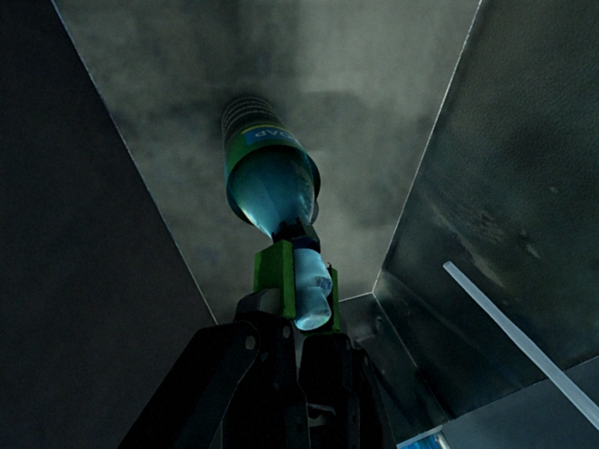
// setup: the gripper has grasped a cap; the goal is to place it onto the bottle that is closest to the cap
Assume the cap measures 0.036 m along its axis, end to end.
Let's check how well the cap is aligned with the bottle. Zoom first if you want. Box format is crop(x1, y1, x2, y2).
crop(210, 200, 360, 350)
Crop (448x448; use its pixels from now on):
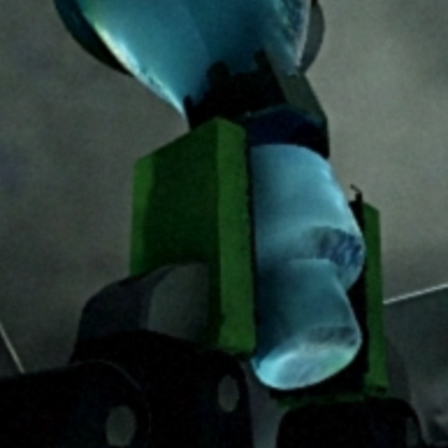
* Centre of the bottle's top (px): [267, 156]
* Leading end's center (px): [254, 200]
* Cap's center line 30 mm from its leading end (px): [300, 330]
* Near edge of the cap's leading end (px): [234, 148]
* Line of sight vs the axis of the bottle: 50 deg
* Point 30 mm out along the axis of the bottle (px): [314, 280]
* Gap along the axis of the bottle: 4.4 mm
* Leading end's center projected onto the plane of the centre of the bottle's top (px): [249, 184]
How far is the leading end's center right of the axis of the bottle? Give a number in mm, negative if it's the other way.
-5.6
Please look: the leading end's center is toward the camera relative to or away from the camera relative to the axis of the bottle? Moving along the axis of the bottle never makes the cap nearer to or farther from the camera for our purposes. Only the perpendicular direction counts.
Away
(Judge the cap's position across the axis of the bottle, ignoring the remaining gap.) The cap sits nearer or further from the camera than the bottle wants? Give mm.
Further, 6.6 mm.
